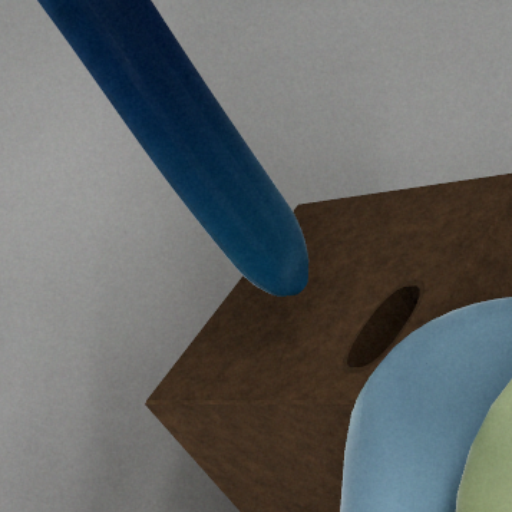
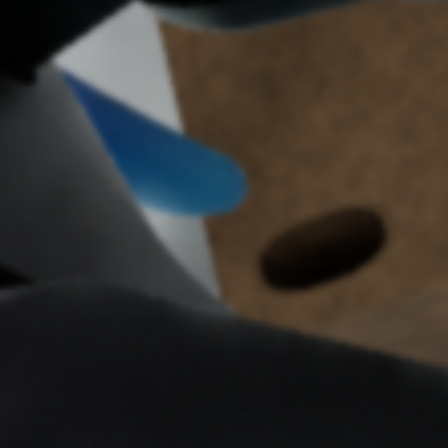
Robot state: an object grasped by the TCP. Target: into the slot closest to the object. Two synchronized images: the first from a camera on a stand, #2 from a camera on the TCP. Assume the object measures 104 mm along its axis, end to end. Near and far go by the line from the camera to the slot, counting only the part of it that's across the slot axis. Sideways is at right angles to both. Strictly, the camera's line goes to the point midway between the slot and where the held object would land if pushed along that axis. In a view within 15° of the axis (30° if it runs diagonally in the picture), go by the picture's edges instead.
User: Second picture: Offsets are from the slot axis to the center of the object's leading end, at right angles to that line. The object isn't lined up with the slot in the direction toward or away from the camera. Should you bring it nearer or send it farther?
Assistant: Nearer
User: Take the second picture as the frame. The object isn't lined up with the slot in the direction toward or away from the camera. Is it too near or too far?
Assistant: Too far
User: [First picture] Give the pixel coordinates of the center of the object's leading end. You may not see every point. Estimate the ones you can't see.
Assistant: (299, 287)
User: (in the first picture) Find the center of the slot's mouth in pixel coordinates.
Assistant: (383, 325)
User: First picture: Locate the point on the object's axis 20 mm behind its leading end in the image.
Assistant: (207, 156)
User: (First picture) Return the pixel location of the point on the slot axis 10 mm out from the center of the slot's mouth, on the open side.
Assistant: (346, 267)
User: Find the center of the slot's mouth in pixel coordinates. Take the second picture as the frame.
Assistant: (321, 249)
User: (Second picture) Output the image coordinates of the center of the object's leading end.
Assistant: (228, 202)
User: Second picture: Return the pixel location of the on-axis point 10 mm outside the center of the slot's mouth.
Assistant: (278, 228)
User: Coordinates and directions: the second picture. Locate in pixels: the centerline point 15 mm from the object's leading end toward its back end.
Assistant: (154, 166)
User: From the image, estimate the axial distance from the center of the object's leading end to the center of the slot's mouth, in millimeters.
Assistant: 11.1
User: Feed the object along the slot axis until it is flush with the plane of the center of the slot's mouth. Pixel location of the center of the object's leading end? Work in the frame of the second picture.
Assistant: (276, 226)
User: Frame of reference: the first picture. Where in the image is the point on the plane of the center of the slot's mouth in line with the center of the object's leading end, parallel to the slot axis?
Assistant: (343, 350)
